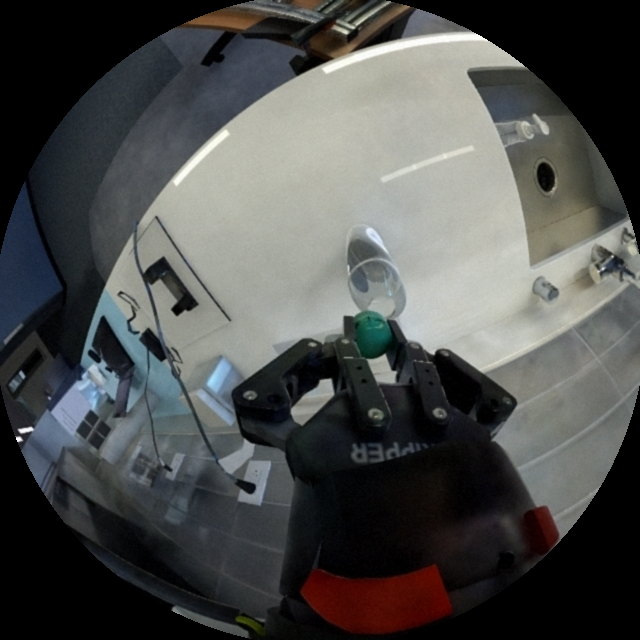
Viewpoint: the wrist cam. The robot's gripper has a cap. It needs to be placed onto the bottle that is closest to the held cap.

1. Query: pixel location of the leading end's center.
(367, 328)
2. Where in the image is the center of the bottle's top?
(381, 306)
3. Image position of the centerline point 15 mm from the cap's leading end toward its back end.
(370, 337)
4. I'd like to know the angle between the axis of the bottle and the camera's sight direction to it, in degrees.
31 degrees
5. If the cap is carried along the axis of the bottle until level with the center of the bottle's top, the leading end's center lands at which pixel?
(366, 309)
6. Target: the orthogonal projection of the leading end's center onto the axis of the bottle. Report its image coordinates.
(385, 326)
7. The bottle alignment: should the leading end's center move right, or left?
right
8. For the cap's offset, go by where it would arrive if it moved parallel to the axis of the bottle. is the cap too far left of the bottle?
yes
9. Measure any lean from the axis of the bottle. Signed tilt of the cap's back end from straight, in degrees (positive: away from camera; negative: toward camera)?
-11°
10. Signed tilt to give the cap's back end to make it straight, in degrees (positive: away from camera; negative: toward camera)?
+11°
